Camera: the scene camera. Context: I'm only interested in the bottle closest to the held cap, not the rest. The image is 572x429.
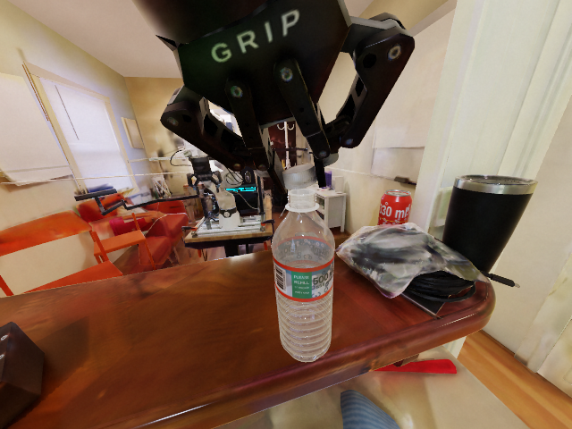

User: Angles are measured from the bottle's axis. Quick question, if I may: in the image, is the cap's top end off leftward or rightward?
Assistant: It is off 11° leftward.
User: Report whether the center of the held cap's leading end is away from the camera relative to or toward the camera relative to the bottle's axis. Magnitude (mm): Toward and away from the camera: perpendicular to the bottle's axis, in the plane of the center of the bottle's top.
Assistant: Can't tell exactly from this view: probably between 5.0 mm toward and 11.0 mm away. I'd look again from closer, or from another side.
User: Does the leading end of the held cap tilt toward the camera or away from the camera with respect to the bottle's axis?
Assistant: Away
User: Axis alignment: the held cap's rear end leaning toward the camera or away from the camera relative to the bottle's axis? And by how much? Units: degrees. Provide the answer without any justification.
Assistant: Toward, 7°
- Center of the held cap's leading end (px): (301, 183)
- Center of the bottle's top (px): (301, 191)
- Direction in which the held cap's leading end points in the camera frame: [0.25, 0.87, 0.43]
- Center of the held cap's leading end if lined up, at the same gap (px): (301, 184)
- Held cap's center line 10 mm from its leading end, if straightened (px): (300, 172)
